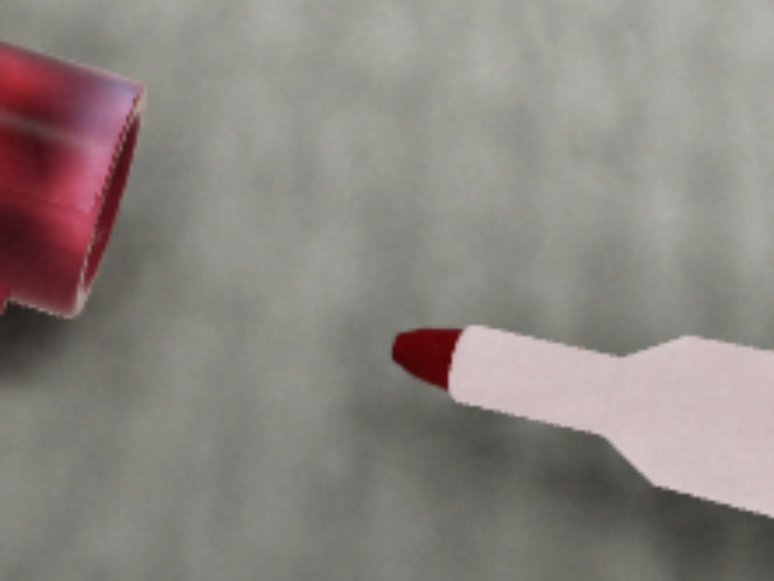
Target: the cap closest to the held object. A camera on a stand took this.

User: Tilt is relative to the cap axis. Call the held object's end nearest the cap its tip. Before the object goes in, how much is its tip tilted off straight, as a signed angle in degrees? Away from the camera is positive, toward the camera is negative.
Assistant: +21°

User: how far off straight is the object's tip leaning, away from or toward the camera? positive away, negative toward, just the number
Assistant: +21°

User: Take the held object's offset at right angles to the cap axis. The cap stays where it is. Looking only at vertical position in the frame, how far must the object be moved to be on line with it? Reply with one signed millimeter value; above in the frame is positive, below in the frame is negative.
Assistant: +4 mm

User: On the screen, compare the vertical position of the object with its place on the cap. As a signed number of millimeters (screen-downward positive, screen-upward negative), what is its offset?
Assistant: +4 mm

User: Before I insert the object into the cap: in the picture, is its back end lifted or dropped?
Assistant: Lifted

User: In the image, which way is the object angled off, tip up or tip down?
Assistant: Tip down

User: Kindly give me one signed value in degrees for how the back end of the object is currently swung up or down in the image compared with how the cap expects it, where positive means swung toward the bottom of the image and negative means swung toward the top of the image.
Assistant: -4°
